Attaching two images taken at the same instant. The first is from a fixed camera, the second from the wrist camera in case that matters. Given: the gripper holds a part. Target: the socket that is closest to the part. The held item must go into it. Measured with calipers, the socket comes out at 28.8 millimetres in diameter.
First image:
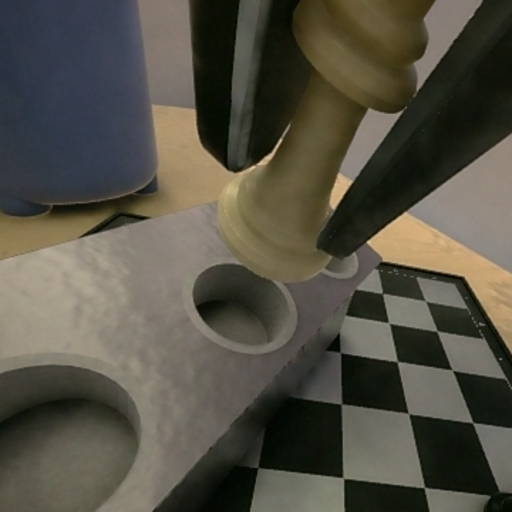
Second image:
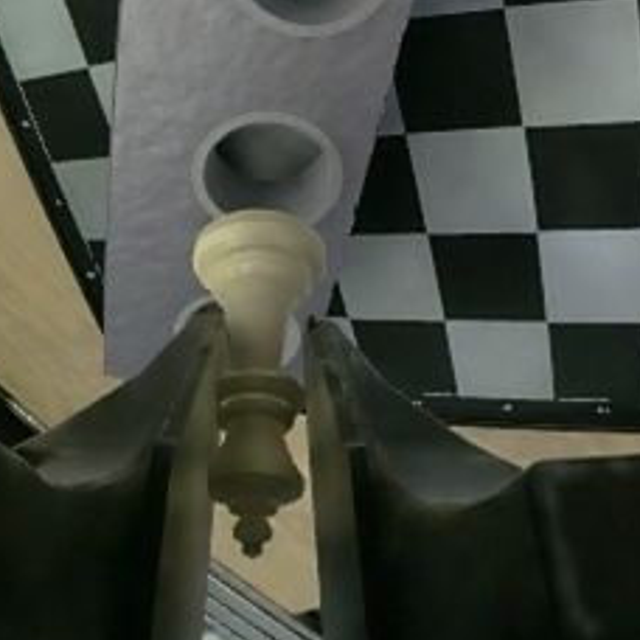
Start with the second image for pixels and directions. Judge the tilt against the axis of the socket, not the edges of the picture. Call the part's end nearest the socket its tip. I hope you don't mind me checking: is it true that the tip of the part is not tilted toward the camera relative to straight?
No

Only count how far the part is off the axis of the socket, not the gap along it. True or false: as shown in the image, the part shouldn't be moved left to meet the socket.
True

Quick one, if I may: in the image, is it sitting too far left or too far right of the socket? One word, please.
left

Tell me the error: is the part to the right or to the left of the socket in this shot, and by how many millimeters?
To the left, 1.0 millimeters
